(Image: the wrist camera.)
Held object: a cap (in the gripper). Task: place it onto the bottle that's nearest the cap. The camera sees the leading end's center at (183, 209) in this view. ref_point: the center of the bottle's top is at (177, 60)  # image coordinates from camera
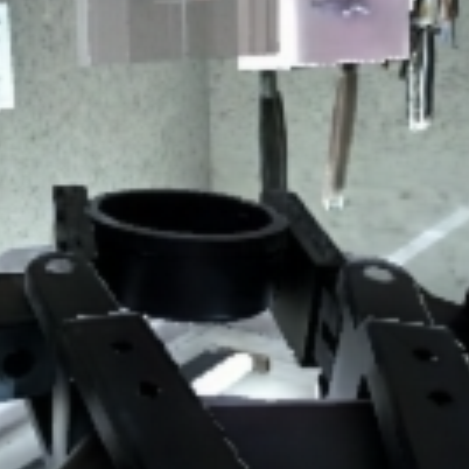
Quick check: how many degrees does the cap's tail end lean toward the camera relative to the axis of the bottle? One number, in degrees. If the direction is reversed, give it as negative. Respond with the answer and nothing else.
-2
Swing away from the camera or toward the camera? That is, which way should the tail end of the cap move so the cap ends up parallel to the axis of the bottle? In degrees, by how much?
Toward, 2°
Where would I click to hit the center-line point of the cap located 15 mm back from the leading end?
(179, 278)
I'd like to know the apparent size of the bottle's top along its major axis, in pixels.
200 px
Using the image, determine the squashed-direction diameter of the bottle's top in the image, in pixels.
3 px
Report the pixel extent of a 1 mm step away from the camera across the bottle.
0.1
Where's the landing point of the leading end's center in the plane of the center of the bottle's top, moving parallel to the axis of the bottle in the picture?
(178, 59)
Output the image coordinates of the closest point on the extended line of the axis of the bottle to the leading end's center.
(183, 225)
